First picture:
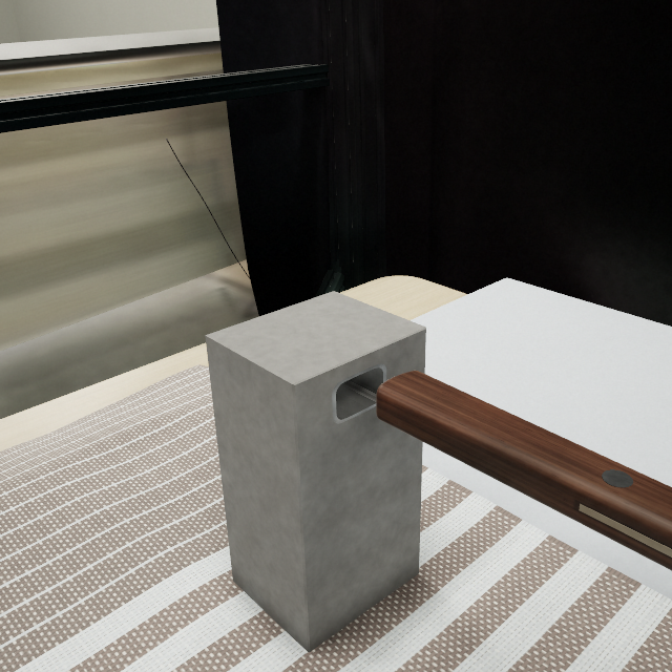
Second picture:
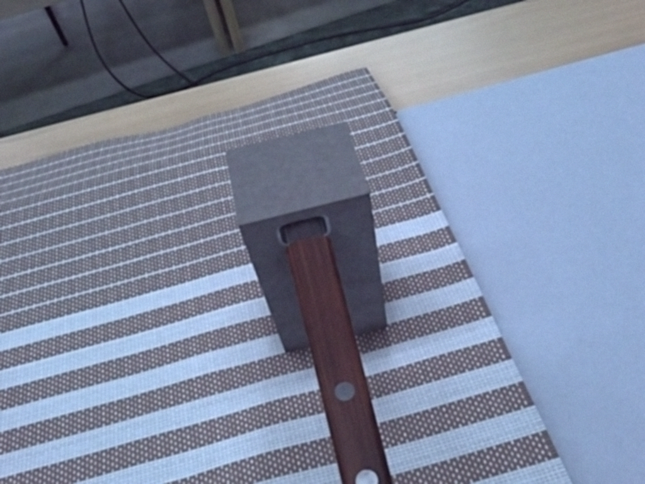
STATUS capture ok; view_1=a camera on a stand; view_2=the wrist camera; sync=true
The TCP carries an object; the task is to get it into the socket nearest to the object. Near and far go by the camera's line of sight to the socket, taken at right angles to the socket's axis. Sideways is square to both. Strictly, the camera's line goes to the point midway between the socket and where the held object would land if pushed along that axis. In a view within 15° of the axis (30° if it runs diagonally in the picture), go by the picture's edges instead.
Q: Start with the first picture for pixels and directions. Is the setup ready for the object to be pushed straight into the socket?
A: No. Move the object 4 mm down in the image and 3 mm farther from the camera. Then guide it straight in.
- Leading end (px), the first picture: [392, 391]
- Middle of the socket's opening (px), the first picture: [360, 393]
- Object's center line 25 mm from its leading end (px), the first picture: [469, 429]
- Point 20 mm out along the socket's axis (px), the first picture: [414, 421]
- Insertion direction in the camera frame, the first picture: [-0.66, -0.30, 0.69]
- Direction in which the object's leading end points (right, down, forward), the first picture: [-0.66, -0.30, 0.69]
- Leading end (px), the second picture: [308, 245]
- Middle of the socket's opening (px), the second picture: [303, 230]
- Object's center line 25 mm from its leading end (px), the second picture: [322, 301]
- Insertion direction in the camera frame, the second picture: [-0.20, -0.74, 0.64]
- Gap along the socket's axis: 12 mm
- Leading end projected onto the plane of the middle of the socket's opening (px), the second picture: [302, 220]
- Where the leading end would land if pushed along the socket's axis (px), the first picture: [361, 376]
